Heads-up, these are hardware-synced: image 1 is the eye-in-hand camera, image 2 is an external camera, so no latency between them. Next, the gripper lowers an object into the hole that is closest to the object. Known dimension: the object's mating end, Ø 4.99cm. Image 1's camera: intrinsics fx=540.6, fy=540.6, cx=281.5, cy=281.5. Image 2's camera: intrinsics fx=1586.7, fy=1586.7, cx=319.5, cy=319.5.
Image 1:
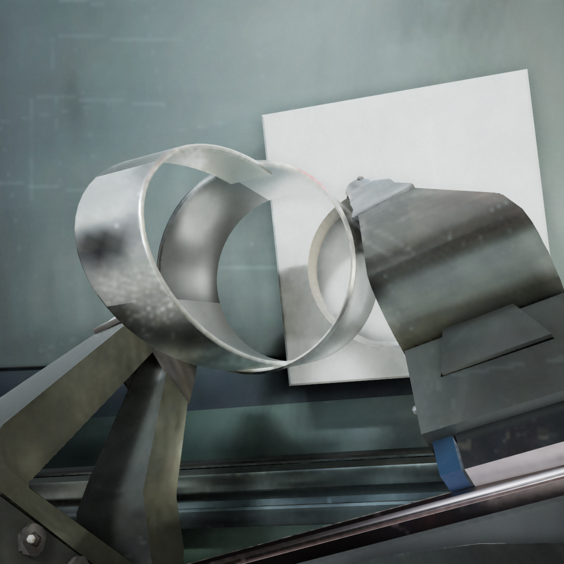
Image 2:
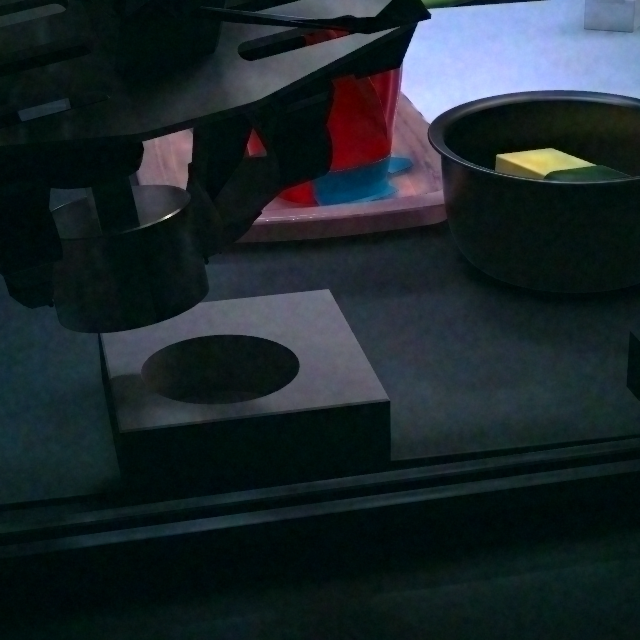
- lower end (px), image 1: (292, 277)
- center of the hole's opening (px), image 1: (387, 266)
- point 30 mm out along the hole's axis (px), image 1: (386, 261)
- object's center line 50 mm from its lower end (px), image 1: (212, 256)
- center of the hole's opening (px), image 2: (220, 367)
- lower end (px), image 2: (134, 301)
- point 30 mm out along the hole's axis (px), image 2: (215, 285)
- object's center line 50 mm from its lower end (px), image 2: (99, 155)
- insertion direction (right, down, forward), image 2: [0.03, 0.91, 0.41]
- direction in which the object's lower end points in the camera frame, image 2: [0.17, 0.91, 0.37]
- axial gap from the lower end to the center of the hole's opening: 27.9 mm
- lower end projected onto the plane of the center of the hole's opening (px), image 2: (140, 378)
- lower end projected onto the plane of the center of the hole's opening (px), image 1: (307, 279)
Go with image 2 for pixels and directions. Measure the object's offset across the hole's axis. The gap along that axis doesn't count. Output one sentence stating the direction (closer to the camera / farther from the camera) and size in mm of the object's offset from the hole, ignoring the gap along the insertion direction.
The object is 3.9 mm closer to the camera.
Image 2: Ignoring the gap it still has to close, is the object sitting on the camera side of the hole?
Yes
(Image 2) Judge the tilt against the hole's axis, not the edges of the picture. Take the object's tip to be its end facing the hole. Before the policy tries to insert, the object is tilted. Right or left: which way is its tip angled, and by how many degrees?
Right, 8 degrees
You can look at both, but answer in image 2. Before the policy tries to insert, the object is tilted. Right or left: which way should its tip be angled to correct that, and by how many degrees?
Left, 8 degrees
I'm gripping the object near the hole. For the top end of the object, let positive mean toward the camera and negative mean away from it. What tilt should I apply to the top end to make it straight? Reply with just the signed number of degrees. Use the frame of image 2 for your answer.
3
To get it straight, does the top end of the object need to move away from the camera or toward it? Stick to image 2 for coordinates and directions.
Toward
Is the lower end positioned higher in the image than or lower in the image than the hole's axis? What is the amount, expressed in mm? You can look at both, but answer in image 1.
lower, 4.1 mm
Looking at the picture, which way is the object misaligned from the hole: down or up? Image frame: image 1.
Down
